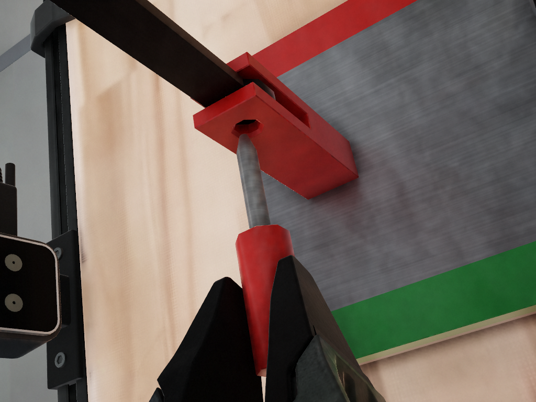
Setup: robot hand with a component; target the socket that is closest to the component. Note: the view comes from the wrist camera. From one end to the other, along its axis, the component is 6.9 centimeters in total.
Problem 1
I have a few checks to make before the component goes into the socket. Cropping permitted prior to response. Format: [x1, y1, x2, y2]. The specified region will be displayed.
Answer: [180, 90, 330, 240]
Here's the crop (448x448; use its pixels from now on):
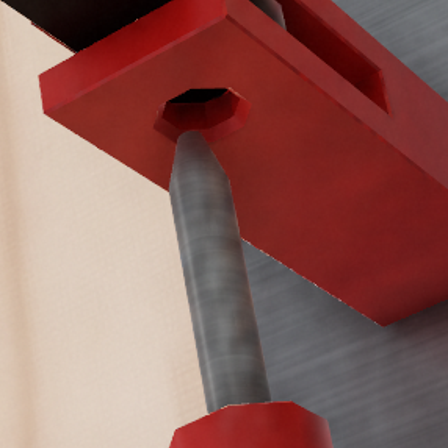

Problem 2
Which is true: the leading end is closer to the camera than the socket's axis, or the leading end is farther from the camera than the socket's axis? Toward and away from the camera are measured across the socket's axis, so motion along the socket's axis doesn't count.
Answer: closer

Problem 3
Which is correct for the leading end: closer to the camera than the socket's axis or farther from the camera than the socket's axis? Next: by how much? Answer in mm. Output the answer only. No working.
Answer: closer, 2.3 mm

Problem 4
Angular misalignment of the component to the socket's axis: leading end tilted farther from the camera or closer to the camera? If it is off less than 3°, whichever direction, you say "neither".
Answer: neither

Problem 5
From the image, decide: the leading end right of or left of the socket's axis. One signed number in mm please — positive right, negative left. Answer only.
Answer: -1.6

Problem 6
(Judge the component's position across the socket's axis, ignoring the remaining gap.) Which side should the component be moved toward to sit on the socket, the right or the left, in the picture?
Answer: right
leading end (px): (189, 136)
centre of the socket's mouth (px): (202, 115)
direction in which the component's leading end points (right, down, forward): [-0.17, -0.87, 0.46]
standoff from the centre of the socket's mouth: 3.6 mm
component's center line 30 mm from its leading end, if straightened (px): (239, 408)
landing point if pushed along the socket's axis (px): (184, 105)
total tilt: 1°
